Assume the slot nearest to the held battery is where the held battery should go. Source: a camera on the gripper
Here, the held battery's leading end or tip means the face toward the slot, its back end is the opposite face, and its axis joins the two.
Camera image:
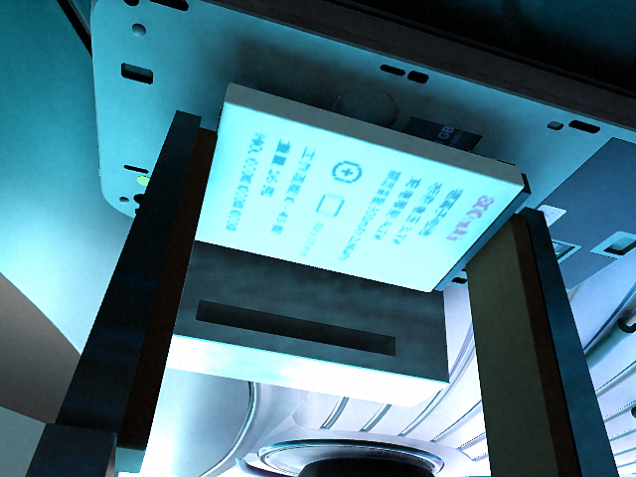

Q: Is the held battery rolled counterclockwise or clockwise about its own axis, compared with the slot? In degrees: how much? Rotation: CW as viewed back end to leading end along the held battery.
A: 0 deg
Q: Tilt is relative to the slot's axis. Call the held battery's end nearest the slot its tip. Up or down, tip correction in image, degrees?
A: Up 6°
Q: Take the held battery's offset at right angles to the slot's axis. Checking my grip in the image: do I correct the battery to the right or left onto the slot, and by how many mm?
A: Right, 4.6 mm
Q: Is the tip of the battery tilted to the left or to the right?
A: The tip is tilted to the left.
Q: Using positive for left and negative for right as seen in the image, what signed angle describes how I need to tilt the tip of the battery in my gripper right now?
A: -2°
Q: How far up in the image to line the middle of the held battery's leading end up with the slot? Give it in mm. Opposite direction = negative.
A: -0.1
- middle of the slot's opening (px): (300, 328)
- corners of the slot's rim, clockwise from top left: (199, 299), (395, 337), (395, 356), (195, 319)
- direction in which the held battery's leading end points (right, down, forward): [-0.31, 0.60, 0.74]
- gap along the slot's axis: 34.5 mm
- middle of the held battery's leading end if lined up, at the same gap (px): (343, 263)
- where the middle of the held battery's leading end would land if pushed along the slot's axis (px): (282, 326)
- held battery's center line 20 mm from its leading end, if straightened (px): (355, 202)
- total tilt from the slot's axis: 6 deg
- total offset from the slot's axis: 4.6 mm
